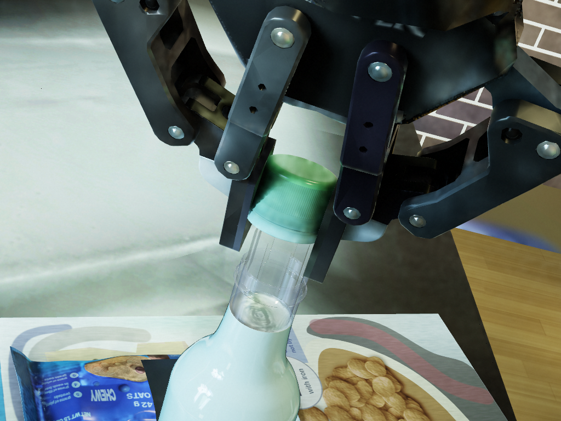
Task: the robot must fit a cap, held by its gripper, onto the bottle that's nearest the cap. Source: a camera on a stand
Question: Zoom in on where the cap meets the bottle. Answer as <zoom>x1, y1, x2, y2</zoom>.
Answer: <zoom>200, 140, 360, 300</zoom>
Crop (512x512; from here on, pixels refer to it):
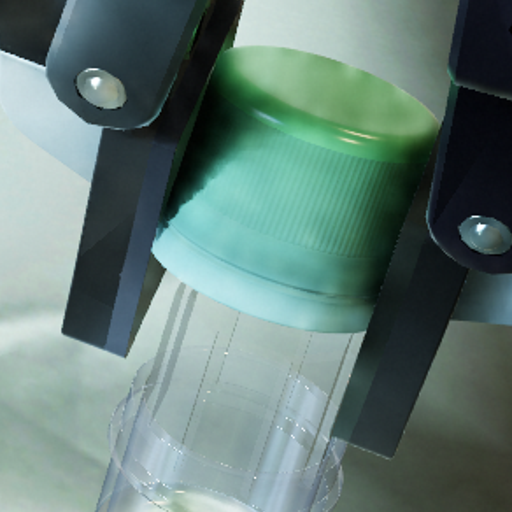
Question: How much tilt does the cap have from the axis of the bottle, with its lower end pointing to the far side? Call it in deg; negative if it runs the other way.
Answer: -9.9
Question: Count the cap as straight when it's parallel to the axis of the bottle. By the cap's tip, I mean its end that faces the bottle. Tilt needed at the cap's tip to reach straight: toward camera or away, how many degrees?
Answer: Away, 9.9°
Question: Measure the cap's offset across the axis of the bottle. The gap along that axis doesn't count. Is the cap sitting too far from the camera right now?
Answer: Yes
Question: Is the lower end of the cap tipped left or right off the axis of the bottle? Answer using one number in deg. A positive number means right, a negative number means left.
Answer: -1.0
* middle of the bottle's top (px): (275, 305)
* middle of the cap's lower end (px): (267, 275)
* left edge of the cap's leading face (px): (147, 233)
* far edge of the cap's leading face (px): (280, 235)
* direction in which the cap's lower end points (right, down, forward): [-0.31, 0.89, 0.33]
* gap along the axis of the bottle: 2.6 mm
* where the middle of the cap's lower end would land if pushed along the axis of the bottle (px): (260, 295)
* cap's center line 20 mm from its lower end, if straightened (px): (323, 106)
